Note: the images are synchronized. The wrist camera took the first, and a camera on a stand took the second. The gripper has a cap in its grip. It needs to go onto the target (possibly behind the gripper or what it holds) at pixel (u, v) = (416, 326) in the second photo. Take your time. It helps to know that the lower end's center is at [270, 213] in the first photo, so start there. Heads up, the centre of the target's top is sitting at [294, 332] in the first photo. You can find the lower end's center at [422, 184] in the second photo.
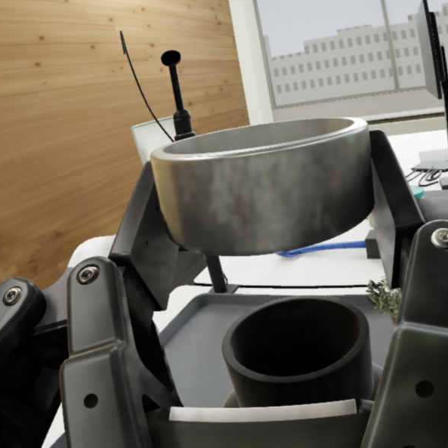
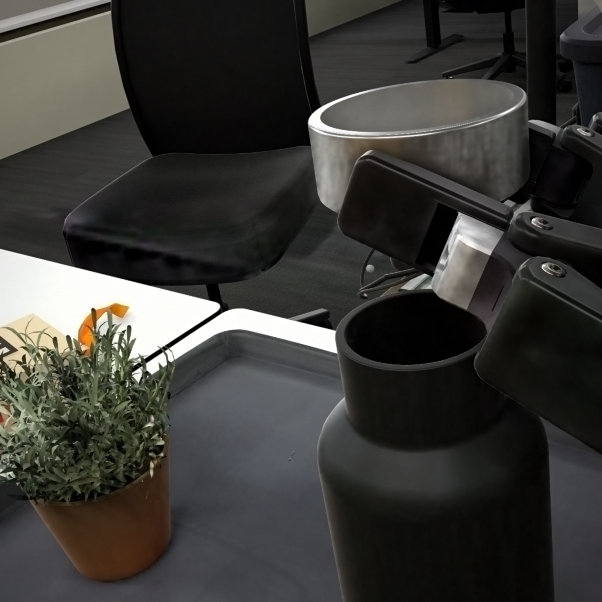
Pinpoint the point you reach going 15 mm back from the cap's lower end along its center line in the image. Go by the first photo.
[262, 159]
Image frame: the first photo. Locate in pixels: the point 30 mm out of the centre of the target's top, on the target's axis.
[278, 251]
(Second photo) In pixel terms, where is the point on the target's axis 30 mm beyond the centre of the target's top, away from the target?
[405, 232]
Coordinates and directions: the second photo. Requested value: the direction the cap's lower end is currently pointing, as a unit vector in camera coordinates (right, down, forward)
[0.15, 0.90, 0.42]
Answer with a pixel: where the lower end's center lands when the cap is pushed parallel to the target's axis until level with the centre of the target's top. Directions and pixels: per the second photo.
[436, 326]
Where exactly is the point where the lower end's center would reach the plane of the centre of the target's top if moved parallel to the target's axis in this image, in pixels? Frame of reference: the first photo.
[295, 343]
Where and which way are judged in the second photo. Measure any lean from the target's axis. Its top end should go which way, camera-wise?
Toward the camera.
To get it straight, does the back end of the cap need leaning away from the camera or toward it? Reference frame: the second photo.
Toward the camera
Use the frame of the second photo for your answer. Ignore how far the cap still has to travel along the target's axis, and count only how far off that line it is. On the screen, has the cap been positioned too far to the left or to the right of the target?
It has been positioned too far to the right.
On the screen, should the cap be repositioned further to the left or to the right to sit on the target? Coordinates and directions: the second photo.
It should be repositioned further to the left.
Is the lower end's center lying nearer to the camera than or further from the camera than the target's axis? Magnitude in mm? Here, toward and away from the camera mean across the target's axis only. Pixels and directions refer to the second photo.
1.6 mm nearer
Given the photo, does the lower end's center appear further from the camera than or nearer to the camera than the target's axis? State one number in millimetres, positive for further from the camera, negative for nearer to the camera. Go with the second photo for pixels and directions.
-1.6
